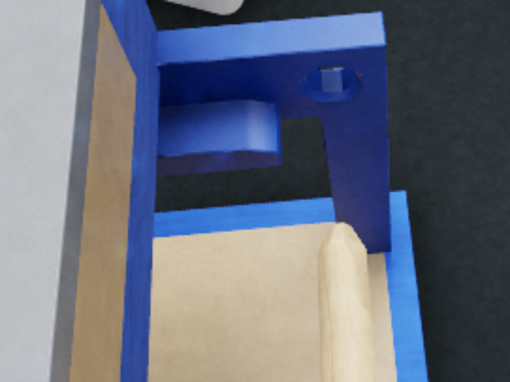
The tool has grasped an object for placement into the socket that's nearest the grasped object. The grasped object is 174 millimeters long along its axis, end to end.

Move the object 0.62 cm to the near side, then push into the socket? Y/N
No. That move goes the wrong way. Swing the object's tail end 14.8° to the far side, pivoting on its leading end. Shift the object 0.62 cm to the far side. Then push it straight in.
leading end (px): (340, 228)
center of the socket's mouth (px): (331, 84)
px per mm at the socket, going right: 5.2
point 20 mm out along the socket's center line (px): (338, 175)
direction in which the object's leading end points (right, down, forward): [-0.06, -0.71, 0.70]
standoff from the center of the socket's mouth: 3.32 cm
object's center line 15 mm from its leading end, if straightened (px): (347, 313)
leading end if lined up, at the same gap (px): (343, 242)
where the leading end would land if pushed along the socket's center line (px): (328, 66)
